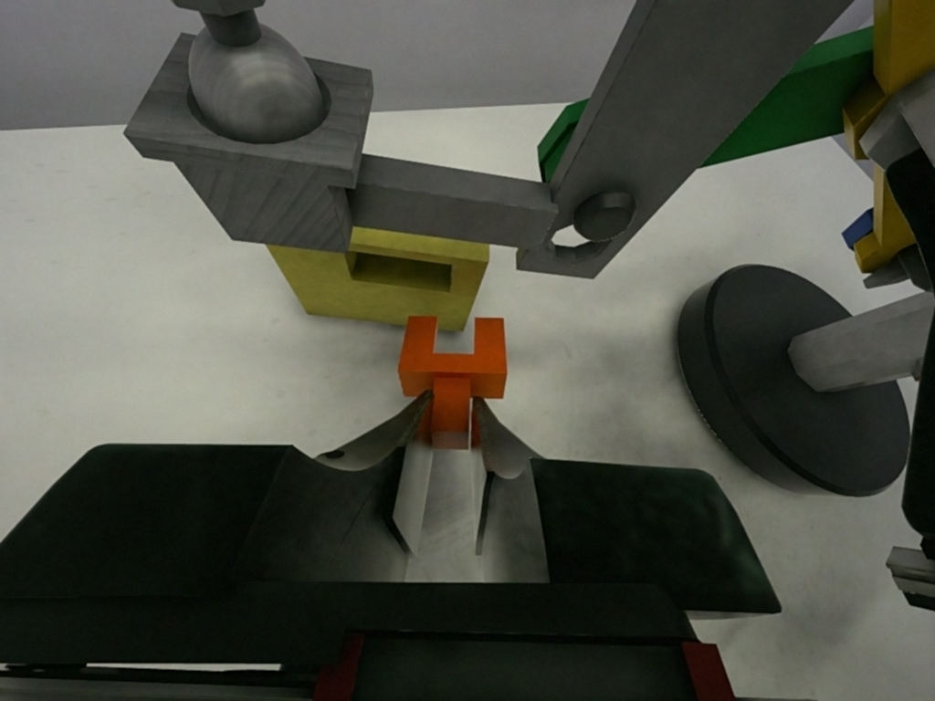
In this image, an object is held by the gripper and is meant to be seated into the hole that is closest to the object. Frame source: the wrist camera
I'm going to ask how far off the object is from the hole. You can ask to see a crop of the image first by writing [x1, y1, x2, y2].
[260, 170, 620, 530]
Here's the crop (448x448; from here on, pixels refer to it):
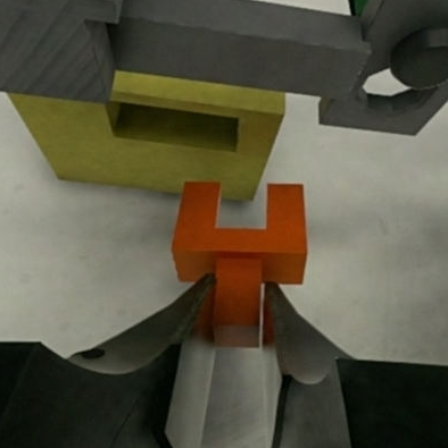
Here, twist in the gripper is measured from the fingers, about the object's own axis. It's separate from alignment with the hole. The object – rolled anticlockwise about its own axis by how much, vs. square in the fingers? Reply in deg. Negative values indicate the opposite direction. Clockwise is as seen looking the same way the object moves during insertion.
1
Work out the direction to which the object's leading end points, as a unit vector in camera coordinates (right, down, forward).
[0.03, -0.76, 0.65]
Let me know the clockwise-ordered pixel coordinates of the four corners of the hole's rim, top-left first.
[102, 99], [243, 118], [236, 152], [113, 137]
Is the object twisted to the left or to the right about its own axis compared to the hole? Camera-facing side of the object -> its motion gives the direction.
Left
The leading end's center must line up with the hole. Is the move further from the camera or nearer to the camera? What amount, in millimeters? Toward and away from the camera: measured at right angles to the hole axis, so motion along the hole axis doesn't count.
16.3 mm nearer
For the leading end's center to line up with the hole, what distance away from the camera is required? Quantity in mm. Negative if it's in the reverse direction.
-16.3
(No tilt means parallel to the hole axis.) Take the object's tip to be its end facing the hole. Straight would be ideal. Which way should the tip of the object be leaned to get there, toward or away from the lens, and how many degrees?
Toward the lens, 18°
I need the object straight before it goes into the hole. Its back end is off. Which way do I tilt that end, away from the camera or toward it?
Away from the camera.
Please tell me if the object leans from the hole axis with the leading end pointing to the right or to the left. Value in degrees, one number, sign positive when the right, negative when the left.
2
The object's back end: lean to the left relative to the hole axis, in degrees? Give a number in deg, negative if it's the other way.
2
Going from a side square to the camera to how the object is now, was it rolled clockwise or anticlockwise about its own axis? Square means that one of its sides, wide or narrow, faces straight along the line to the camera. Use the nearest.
Anticlockwise
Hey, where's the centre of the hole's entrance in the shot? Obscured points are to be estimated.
[175, 128]
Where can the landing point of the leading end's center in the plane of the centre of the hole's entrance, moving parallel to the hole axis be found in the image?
[247, 158]
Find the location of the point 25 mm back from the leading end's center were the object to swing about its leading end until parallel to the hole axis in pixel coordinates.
[240, 256]
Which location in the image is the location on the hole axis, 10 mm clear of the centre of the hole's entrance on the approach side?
[172, 149]
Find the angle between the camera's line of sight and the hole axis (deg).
56
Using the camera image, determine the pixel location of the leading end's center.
[244, 200]
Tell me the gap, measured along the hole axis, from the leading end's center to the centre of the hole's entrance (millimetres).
20.4
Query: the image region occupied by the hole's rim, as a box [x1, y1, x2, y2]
[102, 99, 243, 152]
